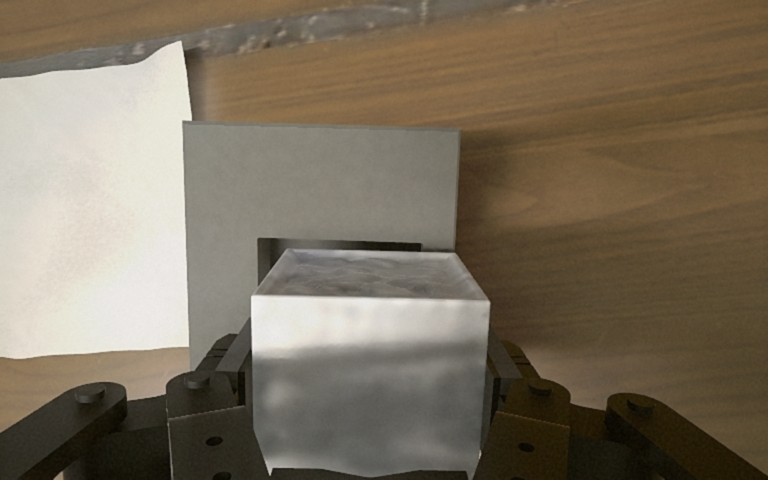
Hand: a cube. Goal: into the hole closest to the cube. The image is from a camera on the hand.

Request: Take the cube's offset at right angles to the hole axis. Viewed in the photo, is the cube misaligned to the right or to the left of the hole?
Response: Right
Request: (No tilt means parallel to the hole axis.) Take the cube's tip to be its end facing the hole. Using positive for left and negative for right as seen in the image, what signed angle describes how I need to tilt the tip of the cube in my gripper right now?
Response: -3.7°
